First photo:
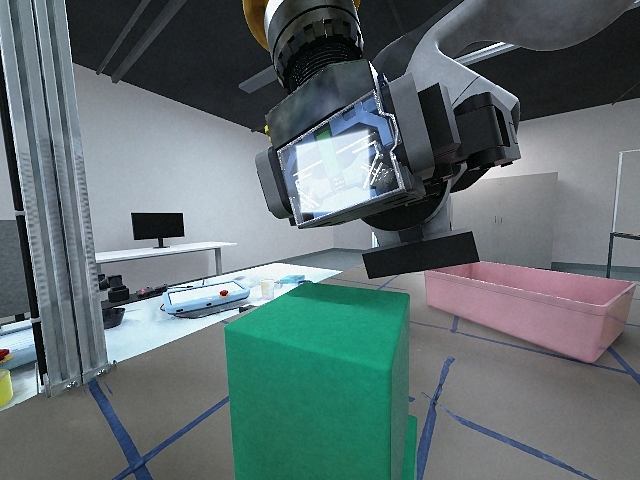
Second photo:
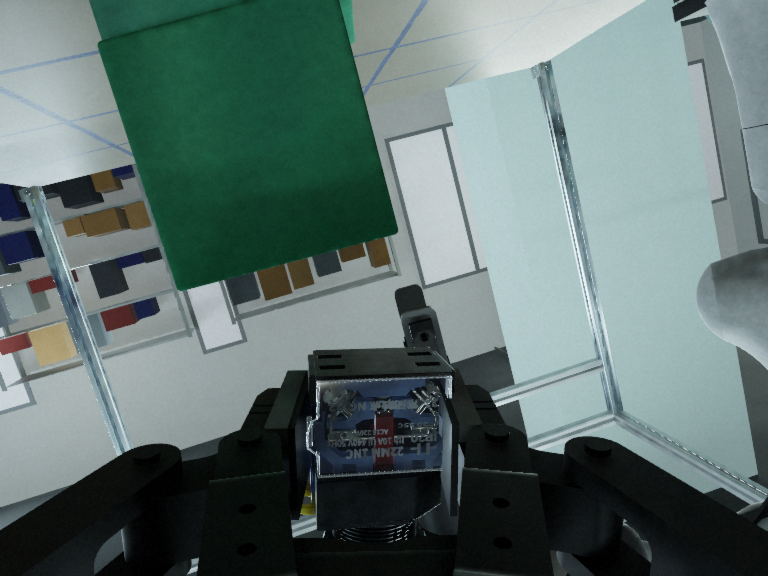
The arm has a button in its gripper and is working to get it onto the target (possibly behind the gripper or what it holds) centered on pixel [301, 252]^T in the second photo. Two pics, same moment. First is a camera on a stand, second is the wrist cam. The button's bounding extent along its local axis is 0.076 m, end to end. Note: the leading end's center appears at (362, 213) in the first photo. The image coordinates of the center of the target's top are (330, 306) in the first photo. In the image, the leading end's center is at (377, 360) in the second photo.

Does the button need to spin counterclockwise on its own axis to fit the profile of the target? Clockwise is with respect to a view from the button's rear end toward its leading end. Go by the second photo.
Yes

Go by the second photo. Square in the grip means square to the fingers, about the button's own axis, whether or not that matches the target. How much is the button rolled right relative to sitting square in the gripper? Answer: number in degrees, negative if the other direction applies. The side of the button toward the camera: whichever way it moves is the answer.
7
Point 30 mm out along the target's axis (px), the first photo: (328, 218)
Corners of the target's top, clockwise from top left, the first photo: (221, 325), (305, 281), (410, 292), (391, 368)
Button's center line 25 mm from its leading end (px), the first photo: (341, 137)
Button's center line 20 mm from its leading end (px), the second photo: (377, 435)
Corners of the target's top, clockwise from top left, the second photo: (175, 293), (232, 265), (391, 223), (400, 233)
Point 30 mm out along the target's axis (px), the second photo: (334, 366)
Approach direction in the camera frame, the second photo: [-0.26, -0.95, -0.15]
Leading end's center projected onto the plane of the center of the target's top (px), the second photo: (345, 241)
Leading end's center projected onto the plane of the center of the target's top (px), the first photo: (362, 310)

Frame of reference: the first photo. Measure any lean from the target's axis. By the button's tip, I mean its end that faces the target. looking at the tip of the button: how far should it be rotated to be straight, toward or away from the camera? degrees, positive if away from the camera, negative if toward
+6°

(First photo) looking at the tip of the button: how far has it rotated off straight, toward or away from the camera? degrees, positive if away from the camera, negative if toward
-6°
